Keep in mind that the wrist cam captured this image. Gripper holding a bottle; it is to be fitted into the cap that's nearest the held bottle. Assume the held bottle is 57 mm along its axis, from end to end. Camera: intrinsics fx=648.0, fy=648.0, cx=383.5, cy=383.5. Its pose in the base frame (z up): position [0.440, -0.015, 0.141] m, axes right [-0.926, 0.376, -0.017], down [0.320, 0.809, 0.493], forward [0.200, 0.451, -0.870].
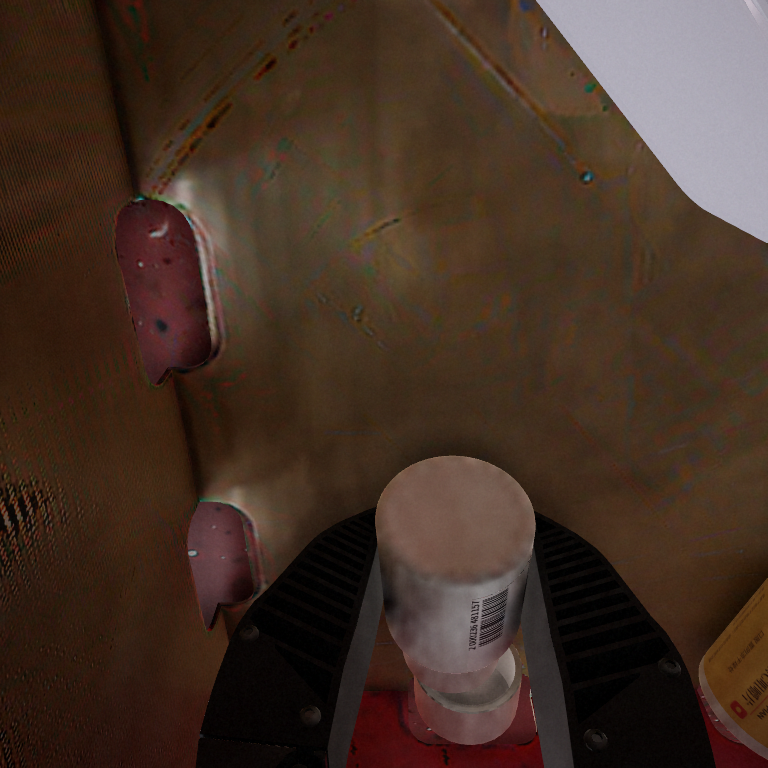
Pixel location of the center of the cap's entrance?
[467, 662]
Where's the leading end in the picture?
[450, 643]
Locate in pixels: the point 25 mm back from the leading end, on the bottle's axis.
[452, 593]
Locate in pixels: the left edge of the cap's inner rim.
[419, 657]
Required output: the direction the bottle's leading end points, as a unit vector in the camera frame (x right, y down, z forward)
[0.05, 0.75, 0.66]
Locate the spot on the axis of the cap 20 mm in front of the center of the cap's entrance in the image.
[469, 612]
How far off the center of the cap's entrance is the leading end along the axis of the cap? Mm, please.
10.8 mm
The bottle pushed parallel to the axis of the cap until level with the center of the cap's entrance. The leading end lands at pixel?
[449, 670]
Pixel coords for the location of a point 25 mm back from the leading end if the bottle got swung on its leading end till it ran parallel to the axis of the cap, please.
[452, 576]
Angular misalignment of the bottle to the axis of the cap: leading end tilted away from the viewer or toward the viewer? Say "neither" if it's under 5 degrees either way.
Away
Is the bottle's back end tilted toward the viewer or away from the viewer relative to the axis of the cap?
Toward
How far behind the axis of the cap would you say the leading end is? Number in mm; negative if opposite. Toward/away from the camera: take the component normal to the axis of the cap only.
-3.0
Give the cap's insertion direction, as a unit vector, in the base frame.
[0.35, 0.94, 0.00]
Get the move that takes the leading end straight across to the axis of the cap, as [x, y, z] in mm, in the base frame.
[-4.7, 1.8, -2.4]
